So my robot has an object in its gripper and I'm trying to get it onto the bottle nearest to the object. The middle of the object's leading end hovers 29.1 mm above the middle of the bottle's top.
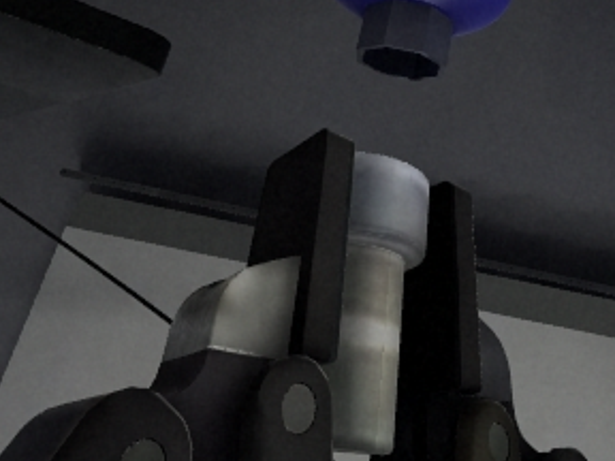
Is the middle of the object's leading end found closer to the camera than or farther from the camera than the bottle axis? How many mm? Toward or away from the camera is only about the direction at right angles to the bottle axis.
2.2 mm closer
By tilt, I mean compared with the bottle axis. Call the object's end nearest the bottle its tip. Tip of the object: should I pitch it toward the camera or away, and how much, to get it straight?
Toward, 15.7°
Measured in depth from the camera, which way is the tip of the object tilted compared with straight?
Away from the camera
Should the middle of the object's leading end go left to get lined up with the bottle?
no
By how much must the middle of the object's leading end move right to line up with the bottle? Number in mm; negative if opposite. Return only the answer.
3.0
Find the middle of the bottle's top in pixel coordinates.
x=400, y=63
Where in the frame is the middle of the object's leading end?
x=363, y=181
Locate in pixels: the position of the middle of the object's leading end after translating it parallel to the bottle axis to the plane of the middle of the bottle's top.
x=388, y=58
